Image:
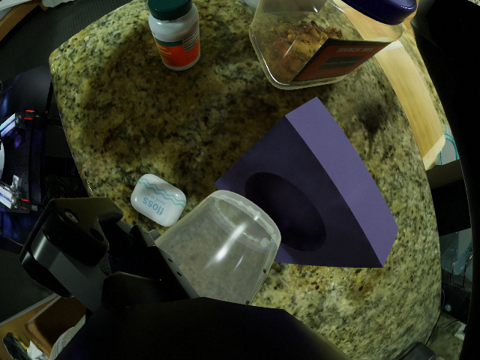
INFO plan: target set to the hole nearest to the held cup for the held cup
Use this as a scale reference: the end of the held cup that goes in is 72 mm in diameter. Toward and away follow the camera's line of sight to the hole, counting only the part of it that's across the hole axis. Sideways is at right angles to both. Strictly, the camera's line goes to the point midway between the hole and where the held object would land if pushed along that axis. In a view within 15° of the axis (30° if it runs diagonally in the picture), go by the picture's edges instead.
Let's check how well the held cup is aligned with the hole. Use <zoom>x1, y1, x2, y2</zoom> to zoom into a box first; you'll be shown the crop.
<zoom>90, 100, 350, 360</zoom>
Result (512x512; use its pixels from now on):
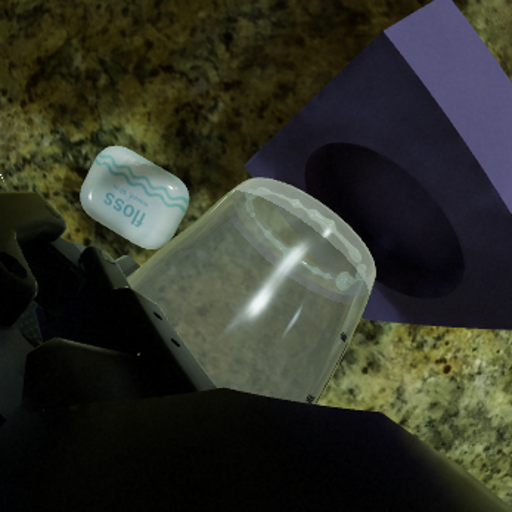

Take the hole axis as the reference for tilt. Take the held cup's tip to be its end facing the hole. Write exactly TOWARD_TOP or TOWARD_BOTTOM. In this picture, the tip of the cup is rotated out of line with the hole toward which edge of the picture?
TOWARD_TOP

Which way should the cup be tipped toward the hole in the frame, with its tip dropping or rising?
dropping

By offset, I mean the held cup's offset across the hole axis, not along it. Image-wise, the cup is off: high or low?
High

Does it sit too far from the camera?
Yes.

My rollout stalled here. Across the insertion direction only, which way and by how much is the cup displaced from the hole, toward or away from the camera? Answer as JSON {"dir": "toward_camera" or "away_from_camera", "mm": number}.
{"dir": "away_from_camera", "mm": 25.8}
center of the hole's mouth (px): (376, 227)
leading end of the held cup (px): (309, 231)
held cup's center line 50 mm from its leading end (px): (234, 327)
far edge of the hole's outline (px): (344, 253)
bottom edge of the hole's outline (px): (443, 297)
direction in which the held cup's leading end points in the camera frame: [0.58, -0.67, 0.47]
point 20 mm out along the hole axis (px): (341, 263)
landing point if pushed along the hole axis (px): (324, 217)
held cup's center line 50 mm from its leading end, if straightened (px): (216, 310)
